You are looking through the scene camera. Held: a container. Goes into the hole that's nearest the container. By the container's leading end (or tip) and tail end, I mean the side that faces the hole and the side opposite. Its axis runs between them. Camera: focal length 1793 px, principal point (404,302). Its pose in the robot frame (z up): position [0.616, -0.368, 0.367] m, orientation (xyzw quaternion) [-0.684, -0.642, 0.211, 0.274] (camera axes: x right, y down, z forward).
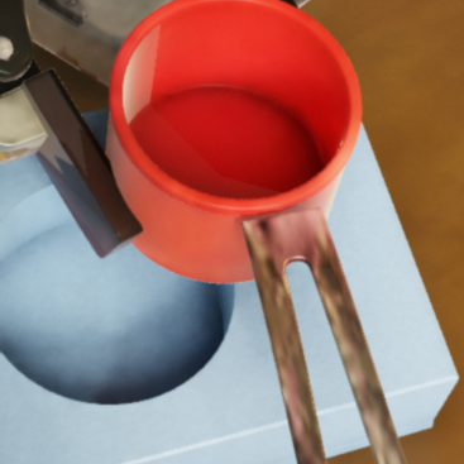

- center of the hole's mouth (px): (108,286)
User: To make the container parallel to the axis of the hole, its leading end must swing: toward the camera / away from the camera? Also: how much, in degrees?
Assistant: 1° toward
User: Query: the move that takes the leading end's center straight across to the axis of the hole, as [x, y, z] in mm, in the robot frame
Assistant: [19.4, -22.7, -2.9]
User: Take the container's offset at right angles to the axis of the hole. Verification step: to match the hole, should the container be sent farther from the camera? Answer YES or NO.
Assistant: NO
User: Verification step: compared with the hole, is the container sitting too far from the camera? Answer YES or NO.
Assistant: YES
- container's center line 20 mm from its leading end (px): (229,136)
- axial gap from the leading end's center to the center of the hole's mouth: 13.6 mm
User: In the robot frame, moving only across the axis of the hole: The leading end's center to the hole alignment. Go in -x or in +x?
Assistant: +x
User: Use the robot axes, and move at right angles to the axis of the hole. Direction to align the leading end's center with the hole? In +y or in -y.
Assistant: -y
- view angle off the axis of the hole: 25°
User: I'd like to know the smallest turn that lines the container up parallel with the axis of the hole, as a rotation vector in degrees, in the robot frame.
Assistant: [0, 0, 0]
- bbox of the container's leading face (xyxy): [104, 81, 331, 284]
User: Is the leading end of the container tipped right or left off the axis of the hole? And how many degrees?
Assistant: 0°
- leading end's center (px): (219,180)
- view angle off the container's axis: 28°
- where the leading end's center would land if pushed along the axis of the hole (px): (212,209)
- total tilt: 1°
